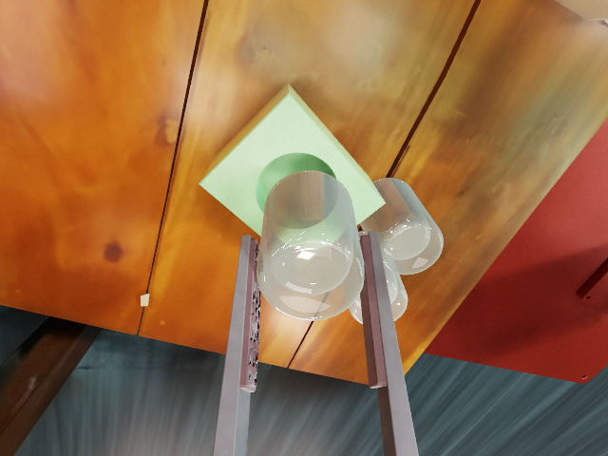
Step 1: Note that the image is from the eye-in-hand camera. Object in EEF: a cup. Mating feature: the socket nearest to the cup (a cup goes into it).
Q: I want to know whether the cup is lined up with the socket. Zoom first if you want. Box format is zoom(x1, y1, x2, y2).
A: zoom(190, 100, 450, 360)
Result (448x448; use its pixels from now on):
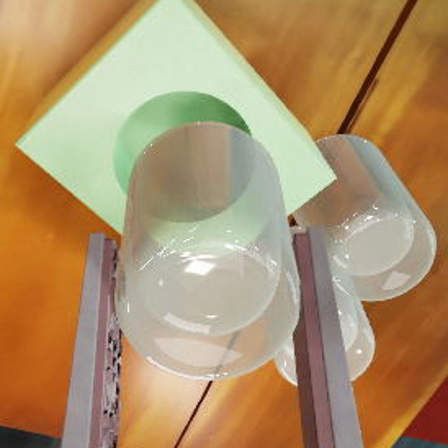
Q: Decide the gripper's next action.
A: Tilt the cup's rear end 3° to the right and 4° away from the viewer, pivoting on its leading end. Shift the cup 5.2 mm to the left and 2.6 mm toward the viewer. Then slide it straight in.
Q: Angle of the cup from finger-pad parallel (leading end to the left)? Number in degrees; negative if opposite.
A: 1
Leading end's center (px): (204,194)
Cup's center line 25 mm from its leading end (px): (205,229)
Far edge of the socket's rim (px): (192,222)
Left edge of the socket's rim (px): (114,169)
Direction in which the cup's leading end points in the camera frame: [0.00, -0.44, 0.90]
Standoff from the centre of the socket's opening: 23.2 mm
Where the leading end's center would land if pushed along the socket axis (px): (199,165)
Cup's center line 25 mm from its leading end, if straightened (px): (210,234)
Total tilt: 5°
